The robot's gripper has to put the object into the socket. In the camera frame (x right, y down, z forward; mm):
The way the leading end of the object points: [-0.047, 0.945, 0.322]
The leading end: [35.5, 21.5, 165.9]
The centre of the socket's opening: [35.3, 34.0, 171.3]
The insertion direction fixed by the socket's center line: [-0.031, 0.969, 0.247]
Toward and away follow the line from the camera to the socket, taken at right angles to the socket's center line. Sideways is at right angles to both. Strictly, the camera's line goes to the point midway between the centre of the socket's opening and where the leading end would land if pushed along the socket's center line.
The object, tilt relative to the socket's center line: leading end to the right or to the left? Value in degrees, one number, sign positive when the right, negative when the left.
-2
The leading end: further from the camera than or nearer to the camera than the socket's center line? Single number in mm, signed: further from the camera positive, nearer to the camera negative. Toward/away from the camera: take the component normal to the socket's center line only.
-2.1
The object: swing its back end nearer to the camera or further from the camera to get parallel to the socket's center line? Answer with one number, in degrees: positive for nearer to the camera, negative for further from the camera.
-4
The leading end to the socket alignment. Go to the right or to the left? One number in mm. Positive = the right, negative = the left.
-0.3
